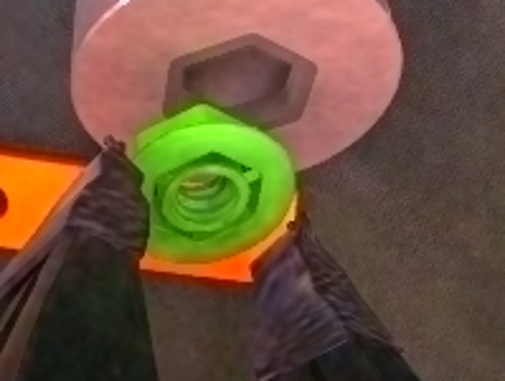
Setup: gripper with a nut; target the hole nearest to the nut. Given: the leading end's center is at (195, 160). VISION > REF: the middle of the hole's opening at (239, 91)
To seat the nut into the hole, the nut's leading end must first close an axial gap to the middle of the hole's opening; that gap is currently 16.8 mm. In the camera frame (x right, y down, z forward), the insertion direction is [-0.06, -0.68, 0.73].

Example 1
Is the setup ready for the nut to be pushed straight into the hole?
No. Swing the nut's rear end 8° left and 15° farther from the camera, pivoting on its leading end. Shift the nut 10.3 mm right. Then guide it straight in.
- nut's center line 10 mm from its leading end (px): (204, 192)
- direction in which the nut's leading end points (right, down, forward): [-0.17, -0.44, 0.88]
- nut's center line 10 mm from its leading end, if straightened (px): (198, 202)
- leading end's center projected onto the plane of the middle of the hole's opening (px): (190, 96)
